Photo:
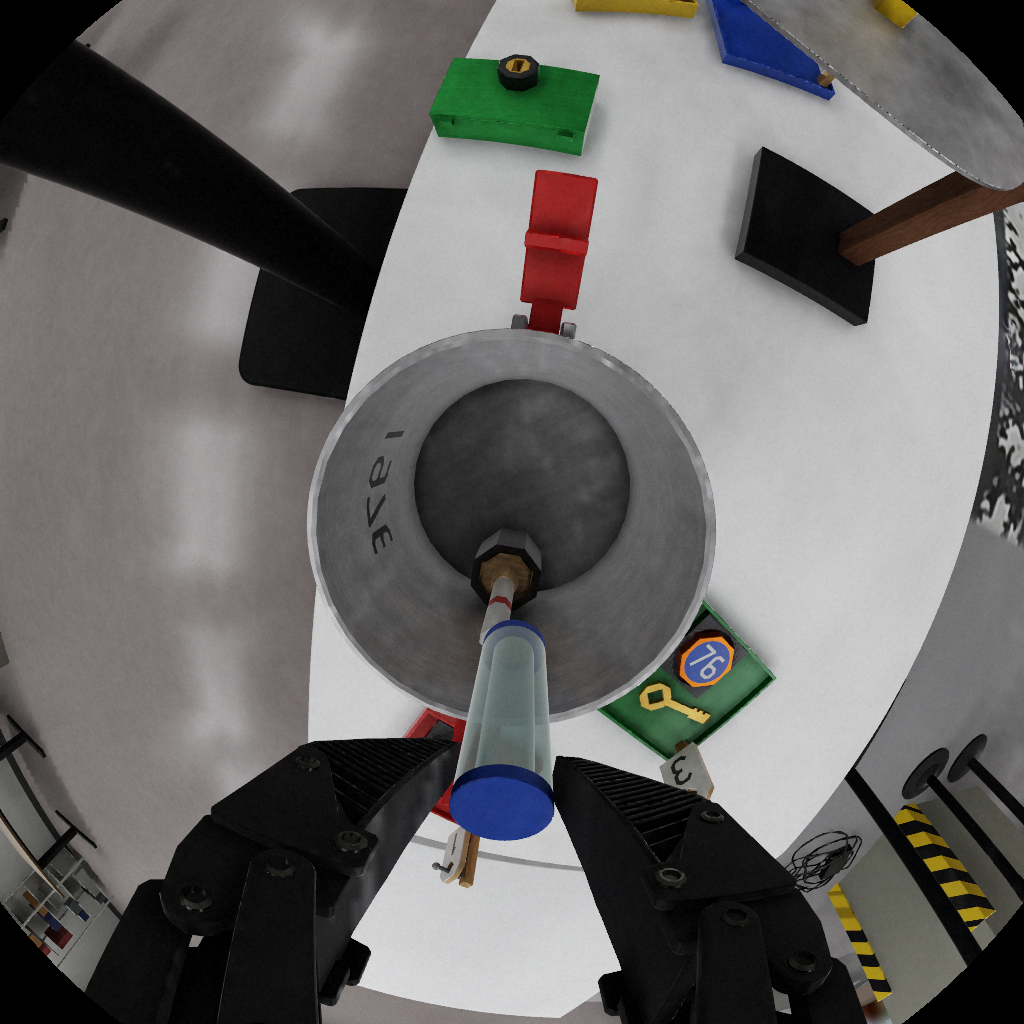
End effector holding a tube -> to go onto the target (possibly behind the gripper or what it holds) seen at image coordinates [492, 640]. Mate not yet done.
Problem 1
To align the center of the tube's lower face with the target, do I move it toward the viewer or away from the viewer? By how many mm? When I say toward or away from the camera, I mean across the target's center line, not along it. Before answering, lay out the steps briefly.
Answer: Leading end at x=514, y=647, target at x=492, y=640
Gap along the axis ≈ 1.2 mm
Pushed straight on, it lands at x=514, y=645
Its miss has a component of 2.1 px away from the viewer
Scale that way ≈ 1.92 px/mm
Offset = 2.1 / 1.92 = 1.1 mm
Answer: 1.1 mm toward

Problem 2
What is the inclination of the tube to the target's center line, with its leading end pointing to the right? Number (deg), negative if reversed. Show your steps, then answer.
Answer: Leading end at x=514, y=647
50 mm back along its center line: x=509, y=713
If it were straight, that would be at x=506, y=714
The difference has a component of 2.7 px to the right
At about 2.87 px/mm, that's 2.7 / 2.87 = 0.9 mm
Its tail end leans asin(0.9 / 50) = 1° that way, so its leading end points to the left
Answer: -1

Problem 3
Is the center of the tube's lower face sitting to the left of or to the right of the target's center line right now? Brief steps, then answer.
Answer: Leading end at x=514, y=647, target at x=492, y=640
Gap along the axis ≈ 1.2 mm
Pushed straight on, it lands at x=514, y=645
Its miss has a component of 22.0 px to the right
Scale that way ≈ 2.22 px/mm
Offset = 22.0 / 2.22 = 9.9 mm
Answer: right

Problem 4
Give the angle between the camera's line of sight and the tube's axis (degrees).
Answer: 29

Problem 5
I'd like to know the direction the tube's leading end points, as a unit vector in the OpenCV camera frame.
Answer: [0.04, -0.19, 0.98]
